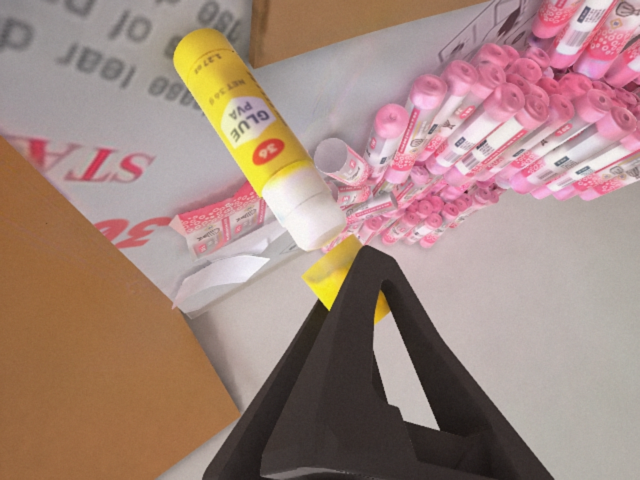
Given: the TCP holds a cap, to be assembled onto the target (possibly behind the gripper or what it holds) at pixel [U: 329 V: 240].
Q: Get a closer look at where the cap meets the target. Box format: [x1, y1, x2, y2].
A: [280, 190, 450, 360]
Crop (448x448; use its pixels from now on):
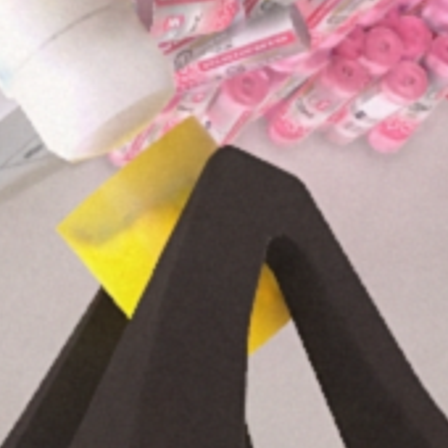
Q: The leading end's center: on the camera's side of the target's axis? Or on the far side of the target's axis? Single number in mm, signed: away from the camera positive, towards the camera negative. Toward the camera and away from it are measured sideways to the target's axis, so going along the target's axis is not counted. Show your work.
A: Leading end at x=125, y=171, target at x=129, y=133
Gap along the axis ≈ 3.3 mm
Pushed straight on, it lands at x=112, y=153
Its miss has a component of 6.7 px away from the camera
Scale that way ≈ 1.2 px/mm
Offset = 6.7 / 1.2 = 5.6 mm
Final answer: 5.6
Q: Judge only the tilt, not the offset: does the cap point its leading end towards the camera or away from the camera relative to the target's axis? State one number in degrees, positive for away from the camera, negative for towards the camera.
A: -6
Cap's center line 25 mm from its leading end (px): x=237, y=306
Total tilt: 8°
